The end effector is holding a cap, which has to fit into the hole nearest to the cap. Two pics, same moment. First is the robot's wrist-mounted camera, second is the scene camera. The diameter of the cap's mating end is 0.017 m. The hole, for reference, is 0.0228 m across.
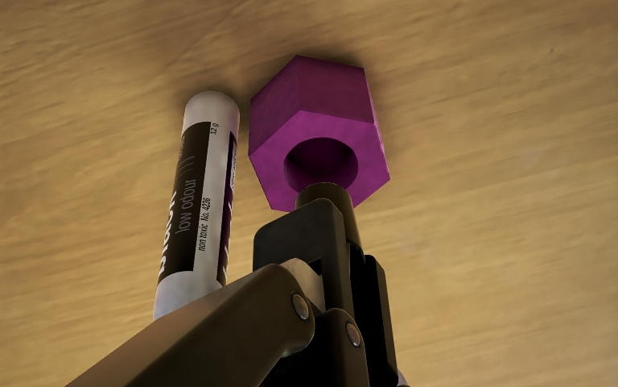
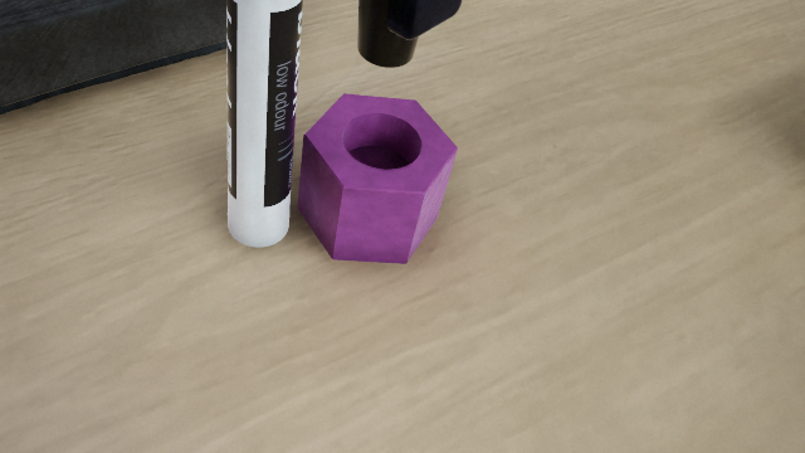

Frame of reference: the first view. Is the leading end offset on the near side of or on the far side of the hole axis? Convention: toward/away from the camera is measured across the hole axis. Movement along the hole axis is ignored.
Near side

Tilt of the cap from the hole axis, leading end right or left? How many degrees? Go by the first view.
Right, 1°

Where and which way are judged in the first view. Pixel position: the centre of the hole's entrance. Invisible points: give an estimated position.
(320, 168)

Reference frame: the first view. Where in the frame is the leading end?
(323, 203)

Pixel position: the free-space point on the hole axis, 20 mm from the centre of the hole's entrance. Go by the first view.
(324, 212)

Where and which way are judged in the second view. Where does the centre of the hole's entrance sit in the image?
(382, 140)

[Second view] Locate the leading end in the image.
(385, 50)

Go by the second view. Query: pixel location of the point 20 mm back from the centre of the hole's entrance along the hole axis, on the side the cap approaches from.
(392, 85)

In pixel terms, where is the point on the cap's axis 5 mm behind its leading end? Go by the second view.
(388, 34)

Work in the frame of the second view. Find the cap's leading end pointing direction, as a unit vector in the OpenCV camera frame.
[-0.15, 0.64, 0.76]

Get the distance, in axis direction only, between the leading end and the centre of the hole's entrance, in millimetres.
25.7 mm

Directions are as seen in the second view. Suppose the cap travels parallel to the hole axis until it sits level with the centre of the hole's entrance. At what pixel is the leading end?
(373, 121)

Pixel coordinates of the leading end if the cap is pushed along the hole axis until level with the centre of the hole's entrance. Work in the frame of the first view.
(318, 147)

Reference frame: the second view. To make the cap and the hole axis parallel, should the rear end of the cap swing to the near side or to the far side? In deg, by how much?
0°
